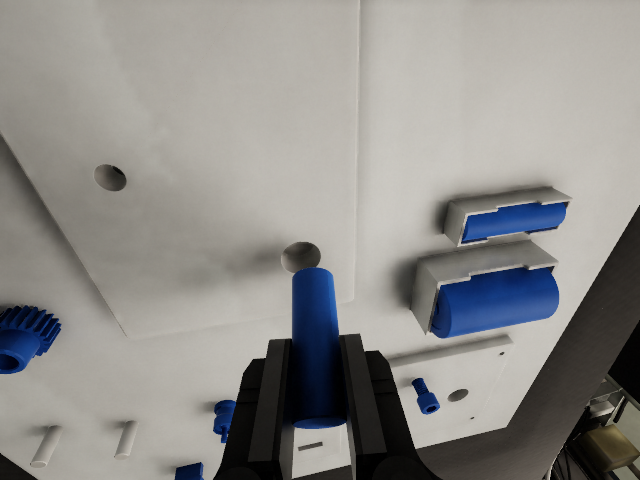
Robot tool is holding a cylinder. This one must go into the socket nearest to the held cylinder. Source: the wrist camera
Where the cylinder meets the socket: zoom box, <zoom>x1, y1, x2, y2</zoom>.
<zoom>200, 130, 490, 420</zoom>
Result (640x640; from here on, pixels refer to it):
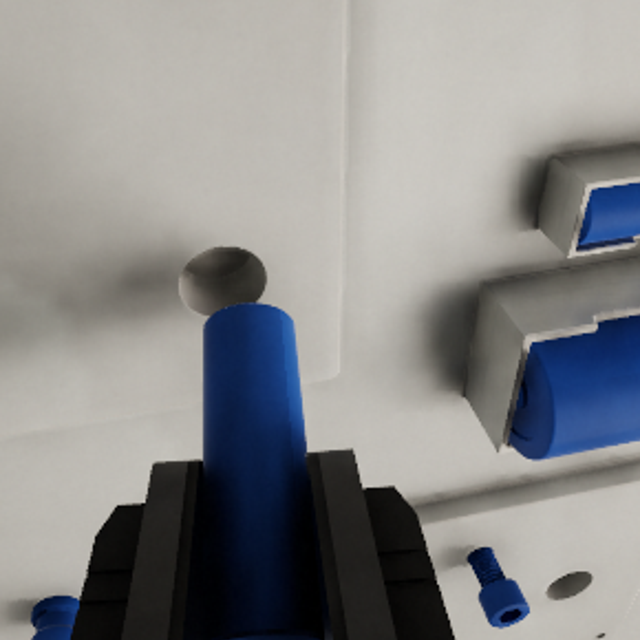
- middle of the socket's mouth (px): x=223, y=283
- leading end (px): x=248, y=327
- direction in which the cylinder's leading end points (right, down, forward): [-0.06, -0.75, 0.66]
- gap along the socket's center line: 14 mm
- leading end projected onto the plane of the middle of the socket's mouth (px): x=237, y=280

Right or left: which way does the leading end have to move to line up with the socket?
left

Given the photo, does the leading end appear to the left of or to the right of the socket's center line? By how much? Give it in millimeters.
right, 3 mm

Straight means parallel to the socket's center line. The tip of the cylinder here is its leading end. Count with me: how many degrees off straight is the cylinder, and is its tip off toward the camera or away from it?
14.1 degrees, toward the camera.
